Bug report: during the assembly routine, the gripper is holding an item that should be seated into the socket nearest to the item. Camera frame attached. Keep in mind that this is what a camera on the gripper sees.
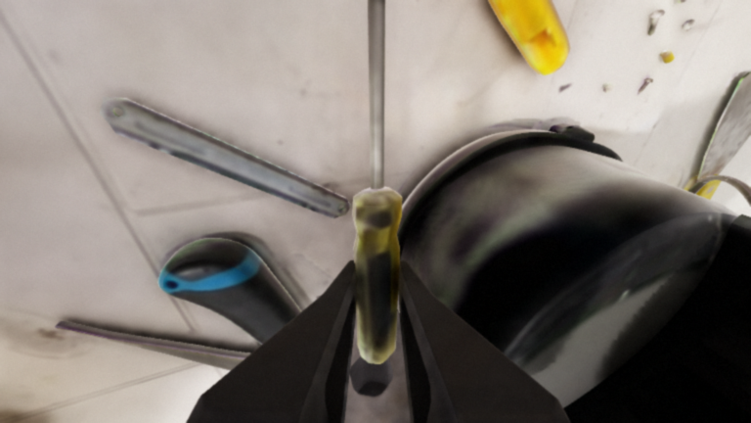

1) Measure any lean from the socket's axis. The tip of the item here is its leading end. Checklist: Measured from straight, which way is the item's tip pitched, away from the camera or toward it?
The tip is pitched 8° toward the camera.
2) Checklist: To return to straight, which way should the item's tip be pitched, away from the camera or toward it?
The tip should be pitched 8° away from the camera.
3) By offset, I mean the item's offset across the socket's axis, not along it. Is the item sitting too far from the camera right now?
Yes
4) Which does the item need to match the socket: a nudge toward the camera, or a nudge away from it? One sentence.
It needs a nudge toward the camera.
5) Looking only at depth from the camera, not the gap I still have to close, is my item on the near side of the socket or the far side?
It's on the far side.
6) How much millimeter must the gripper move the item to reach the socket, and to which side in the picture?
3.0 mm to the left
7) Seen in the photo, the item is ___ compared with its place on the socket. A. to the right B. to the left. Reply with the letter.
A
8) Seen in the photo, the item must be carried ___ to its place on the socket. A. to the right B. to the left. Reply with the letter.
B
